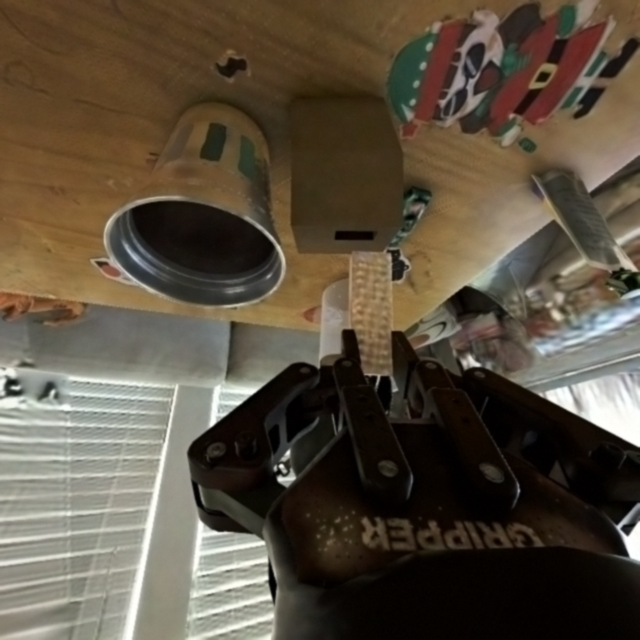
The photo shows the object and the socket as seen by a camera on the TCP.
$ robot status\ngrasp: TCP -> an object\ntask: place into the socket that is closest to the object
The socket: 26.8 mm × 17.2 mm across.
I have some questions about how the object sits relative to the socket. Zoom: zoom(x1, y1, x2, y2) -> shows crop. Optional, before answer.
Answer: zoom(290, 220, 490, 420)
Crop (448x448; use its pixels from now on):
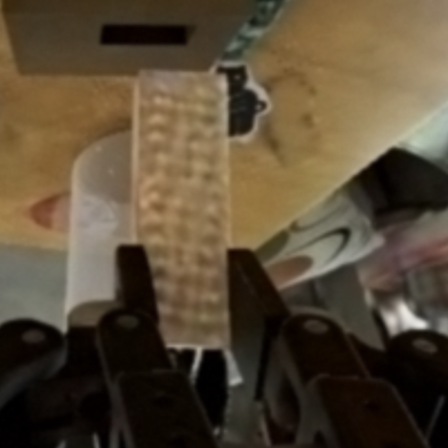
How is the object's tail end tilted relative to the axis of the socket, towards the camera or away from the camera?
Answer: towards
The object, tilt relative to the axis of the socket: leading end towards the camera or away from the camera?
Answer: away
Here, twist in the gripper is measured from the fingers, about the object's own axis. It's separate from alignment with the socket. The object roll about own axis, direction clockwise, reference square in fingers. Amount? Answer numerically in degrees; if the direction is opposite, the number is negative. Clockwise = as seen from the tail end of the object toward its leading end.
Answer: 1
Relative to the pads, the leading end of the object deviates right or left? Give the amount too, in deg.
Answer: 1 degree right
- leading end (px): [178, 82]
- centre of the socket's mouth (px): [146, 35]
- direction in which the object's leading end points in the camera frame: [0.04, -0.97, 0.22]
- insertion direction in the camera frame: [0.01, -1.00, 0.05]
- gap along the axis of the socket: 14.4 mm
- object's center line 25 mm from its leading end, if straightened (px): [178, 168]
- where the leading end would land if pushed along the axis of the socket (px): [178, 32]
